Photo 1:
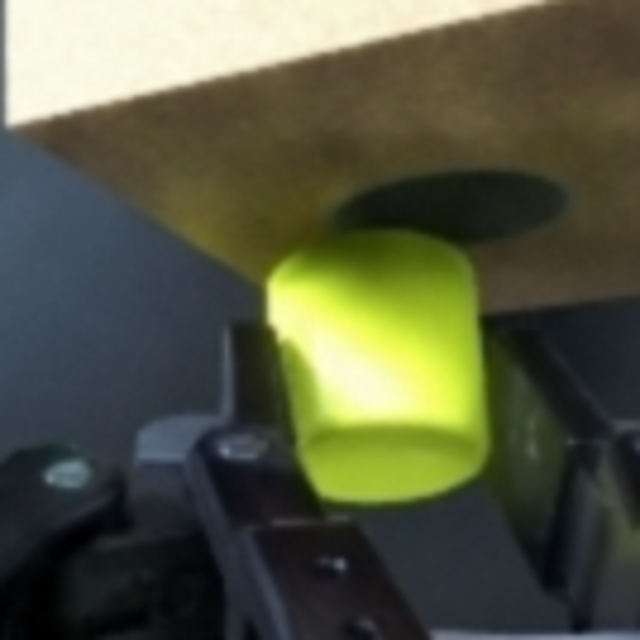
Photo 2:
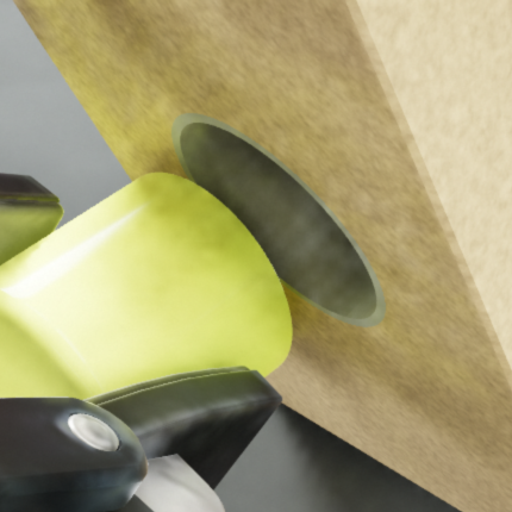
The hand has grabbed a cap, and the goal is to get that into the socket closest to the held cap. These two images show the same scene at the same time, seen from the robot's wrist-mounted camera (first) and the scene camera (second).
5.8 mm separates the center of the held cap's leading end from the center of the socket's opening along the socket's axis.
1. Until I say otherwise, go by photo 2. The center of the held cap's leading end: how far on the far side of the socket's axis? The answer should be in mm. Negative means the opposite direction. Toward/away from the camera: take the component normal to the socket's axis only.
18.2
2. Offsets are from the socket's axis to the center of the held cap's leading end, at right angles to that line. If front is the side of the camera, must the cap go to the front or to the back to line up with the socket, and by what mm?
To the front, 18.2 mm.
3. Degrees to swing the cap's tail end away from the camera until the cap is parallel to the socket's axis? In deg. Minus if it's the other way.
15
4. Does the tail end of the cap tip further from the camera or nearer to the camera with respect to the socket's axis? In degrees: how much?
nearer, 15°
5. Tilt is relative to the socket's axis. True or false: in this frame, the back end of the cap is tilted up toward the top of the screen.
True
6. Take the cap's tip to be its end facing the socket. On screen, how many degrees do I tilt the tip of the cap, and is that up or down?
8°, up
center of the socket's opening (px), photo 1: (448, 213)
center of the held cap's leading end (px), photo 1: (370, 287)
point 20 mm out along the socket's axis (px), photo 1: (456, 355)
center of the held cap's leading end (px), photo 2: (207, 275)
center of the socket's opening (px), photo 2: (277, 225)
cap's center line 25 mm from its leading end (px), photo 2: (60, 378)
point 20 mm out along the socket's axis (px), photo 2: (162, 339)
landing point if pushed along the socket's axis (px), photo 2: (237, 245)
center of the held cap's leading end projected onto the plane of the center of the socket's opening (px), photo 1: (368, 250)
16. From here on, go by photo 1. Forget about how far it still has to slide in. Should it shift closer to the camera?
Yes
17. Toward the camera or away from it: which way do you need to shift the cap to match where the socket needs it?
Toward
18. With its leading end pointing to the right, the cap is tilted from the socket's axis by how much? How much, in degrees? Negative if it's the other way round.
-1
